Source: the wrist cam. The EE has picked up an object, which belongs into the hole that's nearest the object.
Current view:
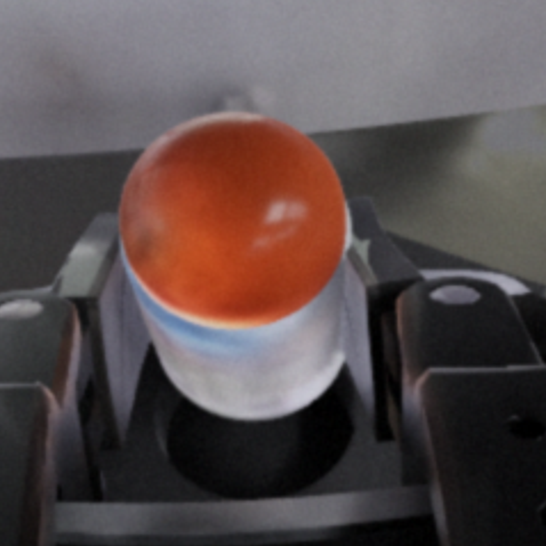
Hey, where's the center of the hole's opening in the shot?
(254, 409)

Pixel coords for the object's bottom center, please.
(252, 331)

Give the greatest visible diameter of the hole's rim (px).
202 px

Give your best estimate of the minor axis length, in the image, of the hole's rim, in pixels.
171 px

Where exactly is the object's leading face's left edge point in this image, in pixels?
(158, 343)

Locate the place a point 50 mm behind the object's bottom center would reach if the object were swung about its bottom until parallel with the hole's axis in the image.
(225, 131)

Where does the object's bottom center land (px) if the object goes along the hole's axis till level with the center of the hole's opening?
(254, 349)

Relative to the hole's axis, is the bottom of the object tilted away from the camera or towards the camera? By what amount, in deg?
Away, 15°

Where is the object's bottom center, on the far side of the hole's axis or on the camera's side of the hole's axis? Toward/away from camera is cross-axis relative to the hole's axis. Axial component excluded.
Far side

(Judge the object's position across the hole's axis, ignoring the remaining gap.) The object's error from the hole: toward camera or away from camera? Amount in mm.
Away from camera, 13.0 mm.

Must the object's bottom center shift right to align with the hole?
No

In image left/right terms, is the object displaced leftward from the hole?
No
